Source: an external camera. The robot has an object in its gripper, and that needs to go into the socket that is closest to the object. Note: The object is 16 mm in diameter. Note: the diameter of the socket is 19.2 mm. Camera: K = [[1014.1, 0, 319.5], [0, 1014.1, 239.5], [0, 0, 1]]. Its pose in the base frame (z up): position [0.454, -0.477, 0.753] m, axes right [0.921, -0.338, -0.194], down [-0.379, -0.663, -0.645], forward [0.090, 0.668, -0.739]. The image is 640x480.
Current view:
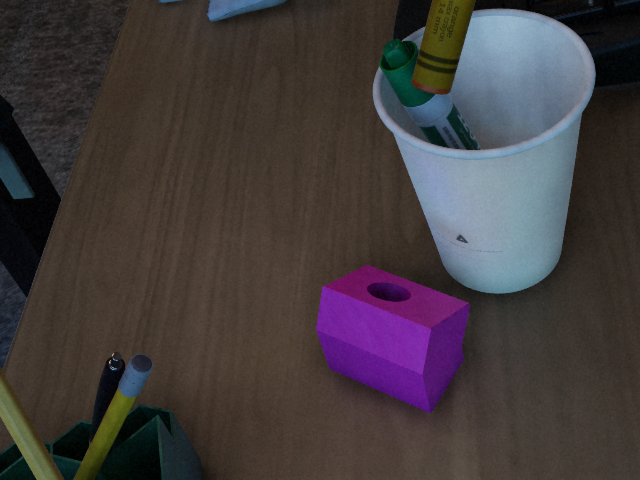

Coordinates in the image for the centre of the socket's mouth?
[389, 291]

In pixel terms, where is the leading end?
[430, 88]

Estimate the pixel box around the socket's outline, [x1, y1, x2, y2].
[367, 282, 411, 301]

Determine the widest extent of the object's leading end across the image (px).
40 px

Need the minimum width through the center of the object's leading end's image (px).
10 px

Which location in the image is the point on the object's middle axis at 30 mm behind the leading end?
[450, 13]

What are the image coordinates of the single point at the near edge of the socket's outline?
[387, 300]

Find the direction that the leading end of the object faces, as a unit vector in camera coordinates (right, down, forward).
[-0.21, 0.88, 0.42]

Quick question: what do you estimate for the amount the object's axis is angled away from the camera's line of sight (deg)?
75.0°

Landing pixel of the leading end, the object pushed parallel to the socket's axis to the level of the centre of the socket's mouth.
[393, 296]

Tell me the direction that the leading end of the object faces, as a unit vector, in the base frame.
[-0.49, -0.24, -0.84]

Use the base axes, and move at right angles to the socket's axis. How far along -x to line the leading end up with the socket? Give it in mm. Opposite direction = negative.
0.6

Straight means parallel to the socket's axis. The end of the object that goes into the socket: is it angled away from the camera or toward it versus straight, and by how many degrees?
Away from the camera, 3.1°

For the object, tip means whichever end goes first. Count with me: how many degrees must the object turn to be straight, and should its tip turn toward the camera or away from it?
3.1 degrees, toward the camera.

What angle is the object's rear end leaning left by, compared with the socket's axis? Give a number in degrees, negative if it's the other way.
-4.9

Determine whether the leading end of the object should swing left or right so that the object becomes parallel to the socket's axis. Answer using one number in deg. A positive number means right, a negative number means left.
4.9

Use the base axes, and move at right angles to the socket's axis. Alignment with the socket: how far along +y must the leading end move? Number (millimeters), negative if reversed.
4.5

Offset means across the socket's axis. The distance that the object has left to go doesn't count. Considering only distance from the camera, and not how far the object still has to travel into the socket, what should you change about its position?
Move it farther from the camera

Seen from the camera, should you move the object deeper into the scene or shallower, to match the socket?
Deeper
